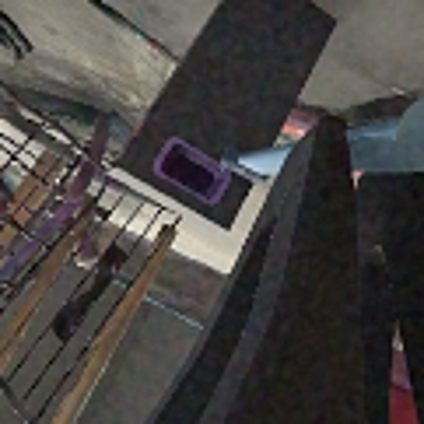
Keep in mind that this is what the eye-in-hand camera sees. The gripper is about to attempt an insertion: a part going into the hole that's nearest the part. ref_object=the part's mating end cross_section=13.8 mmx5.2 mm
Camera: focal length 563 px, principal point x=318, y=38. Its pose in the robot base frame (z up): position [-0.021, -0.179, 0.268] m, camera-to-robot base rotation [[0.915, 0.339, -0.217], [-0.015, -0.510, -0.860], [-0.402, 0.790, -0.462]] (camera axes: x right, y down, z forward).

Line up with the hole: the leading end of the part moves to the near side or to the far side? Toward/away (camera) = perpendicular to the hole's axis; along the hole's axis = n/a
Near side

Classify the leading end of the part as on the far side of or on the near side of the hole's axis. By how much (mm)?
Far side, 9.6 mm

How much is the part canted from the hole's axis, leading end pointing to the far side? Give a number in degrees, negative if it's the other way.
6.4

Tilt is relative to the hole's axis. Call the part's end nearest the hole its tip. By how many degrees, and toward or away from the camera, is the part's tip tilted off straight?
6.4 degrees, away from the camera.

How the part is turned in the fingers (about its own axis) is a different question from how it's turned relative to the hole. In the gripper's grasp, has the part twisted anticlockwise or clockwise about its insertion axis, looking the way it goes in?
Clockwise

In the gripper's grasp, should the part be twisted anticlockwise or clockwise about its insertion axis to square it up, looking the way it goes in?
Anticlockwise

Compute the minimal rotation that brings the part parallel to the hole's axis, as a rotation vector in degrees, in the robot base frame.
[-5, 3, -3]

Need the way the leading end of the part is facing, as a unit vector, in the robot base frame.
[-0.43, -0.89, -0.10]

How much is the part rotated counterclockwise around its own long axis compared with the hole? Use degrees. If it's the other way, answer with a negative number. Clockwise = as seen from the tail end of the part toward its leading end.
4.5

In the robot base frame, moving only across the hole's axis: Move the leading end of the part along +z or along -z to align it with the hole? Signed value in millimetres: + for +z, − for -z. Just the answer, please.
5.2
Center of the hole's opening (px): x=193, y=171
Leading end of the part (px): x=241, y=164
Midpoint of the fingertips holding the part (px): x=352, y=147
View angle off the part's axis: 12.4 deg
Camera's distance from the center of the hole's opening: 17.5 cm
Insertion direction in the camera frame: [-0.43, 0.28, 0.86]
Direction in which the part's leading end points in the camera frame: [-0.34, 0.23, 0.91]

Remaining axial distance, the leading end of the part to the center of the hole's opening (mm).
Unclear from nearly end-on: roughly 10 to 28 mm. A side view would settle it.
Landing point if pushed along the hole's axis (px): x=226, y=169
